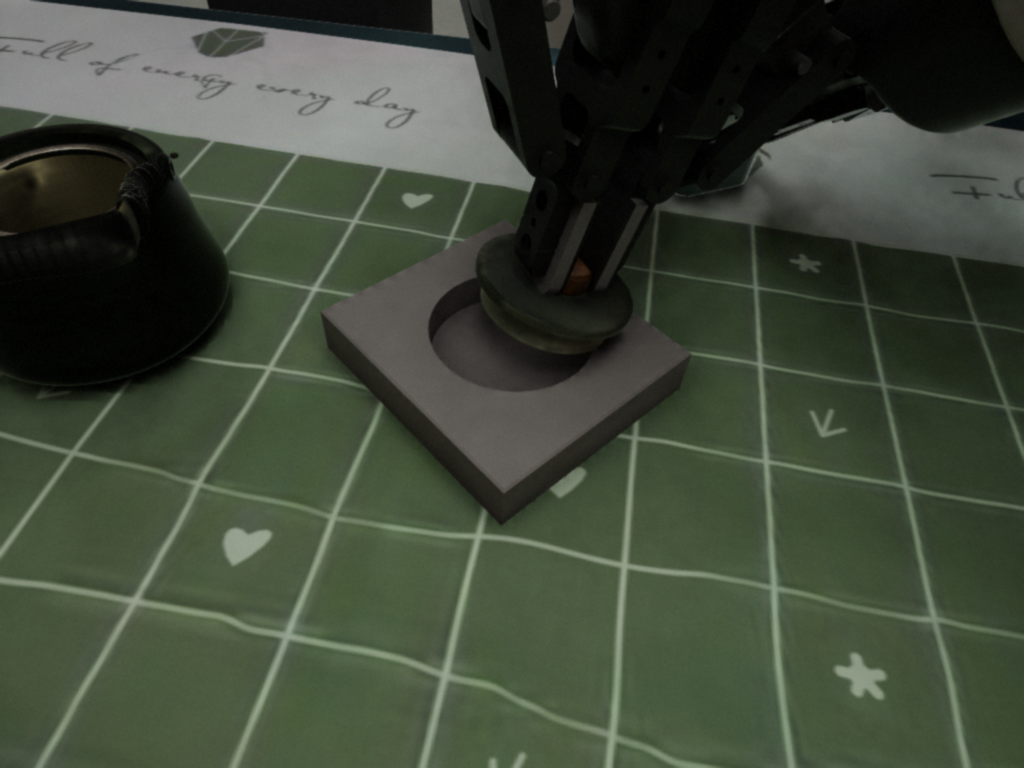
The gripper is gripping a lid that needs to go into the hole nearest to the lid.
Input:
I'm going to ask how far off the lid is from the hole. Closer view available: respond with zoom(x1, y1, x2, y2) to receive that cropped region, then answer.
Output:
zoom(290, 180, 710, 600)
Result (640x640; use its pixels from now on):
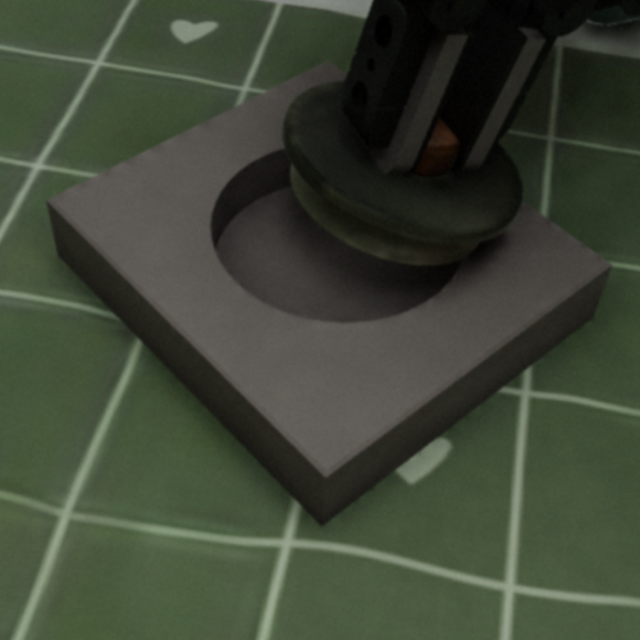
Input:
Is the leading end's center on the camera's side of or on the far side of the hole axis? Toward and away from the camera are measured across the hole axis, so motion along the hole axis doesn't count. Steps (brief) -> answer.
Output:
Leading end at (387, 198), hole at (339, 224)
Gap along the axis ≈ 7.6 mm
Pushed straight in, it lands at (384, 220)
Its miss has a component of 8.5 px away from the camera
Scale that way ≈ 2.84 px/mm
Offset = 8.5 / 2.84 = 3.0 mm
Answer: Far side
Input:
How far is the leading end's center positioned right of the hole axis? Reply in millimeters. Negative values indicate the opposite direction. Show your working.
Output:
Leading end at (387, 198), hole at (339, 224)
Gap along the axis ≈ 7.6 mm
Pushed straight in, it lands at (384, 220)
Its miss has a component of 44.9 px right
Scale that way ≈ 4.06 px/mm
Offset = 44.9 / 4.06 = 11.1 mm
Answer: +11.1
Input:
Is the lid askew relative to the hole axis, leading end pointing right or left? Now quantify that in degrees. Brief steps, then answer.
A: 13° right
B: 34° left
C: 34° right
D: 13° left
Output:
Leading end at (387, 198)
10 mm back along its center line: (401, 165)
If it were straight, that would be at (391, 167)
The difference has a component of 9.9 px right
At about 4.26 px/mm, that's 9.9 / 4.26 = 2.3 mm
Its back end leans asin(2.3 / 10) = 13° that way, so its leading end points left
Answer: D
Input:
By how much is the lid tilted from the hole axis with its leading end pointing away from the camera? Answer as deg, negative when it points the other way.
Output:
-8
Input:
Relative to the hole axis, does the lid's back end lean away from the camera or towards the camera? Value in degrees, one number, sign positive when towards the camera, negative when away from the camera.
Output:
-8
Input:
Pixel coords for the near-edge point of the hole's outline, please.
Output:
(327, 321)
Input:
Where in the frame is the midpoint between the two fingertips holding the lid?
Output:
(421, 123)
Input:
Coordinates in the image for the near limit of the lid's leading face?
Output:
(386, 261)
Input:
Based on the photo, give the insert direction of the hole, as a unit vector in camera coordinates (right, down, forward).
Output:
[-0.05, 0.65, 0.76]
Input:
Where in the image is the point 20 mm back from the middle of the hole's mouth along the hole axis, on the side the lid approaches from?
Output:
(343, 163)
